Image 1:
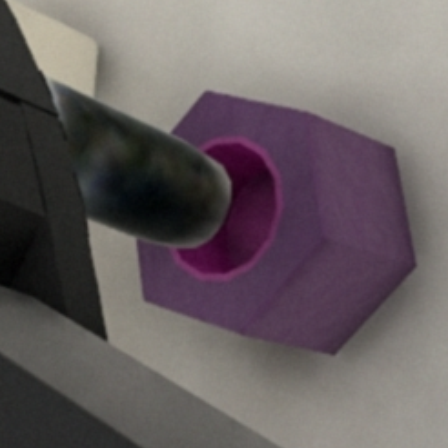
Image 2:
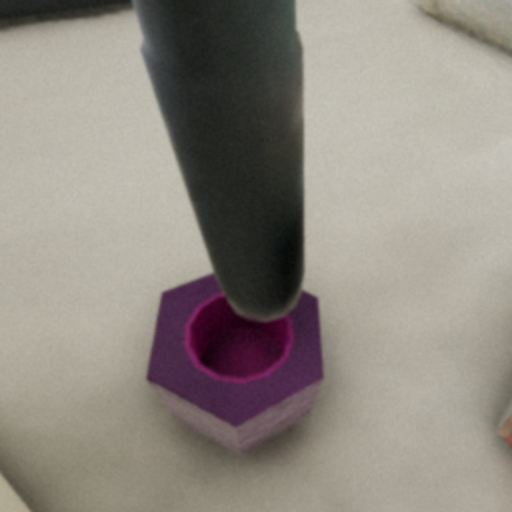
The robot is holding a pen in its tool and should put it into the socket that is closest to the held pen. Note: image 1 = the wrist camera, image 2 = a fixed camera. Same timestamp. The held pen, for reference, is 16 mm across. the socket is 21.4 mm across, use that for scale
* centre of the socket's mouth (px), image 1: (220, 208)
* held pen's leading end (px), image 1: (198, 205)
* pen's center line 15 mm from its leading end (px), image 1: (130, 176)
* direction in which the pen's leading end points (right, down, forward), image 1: [0.67, 0.30, 0.68]
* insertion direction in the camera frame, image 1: [0.64, 0.21, 0.74]
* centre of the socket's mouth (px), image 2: (240, 332)
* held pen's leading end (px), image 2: (264, 294)
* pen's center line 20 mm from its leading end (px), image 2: (251, 215)
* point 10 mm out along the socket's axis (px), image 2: (238, 308)
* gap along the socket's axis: 12.0 mm
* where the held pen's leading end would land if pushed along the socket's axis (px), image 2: (264, 325)
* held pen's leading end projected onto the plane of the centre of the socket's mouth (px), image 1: (245, 220)

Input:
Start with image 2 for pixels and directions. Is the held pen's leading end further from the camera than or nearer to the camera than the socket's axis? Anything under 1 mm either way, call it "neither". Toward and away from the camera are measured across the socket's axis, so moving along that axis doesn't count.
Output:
further

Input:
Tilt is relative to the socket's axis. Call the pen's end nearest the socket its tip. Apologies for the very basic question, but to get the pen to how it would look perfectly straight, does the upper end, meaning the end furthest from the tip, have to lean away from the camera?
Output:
No

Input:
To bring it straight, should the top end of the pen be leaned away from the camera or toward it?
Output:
Lean it 2 degrees toward the camera.

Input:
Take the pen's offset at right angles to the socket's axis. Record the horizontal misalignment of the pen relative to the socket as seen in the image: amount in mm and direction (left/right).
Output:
5.2 mm right

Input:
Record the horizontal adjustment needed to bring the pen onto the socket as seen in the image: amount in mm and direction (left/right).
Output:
5.2 mm left

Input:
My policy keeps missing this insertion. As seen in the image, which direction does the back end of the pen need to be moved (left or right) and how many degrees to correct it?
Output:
Right, 6 degrees
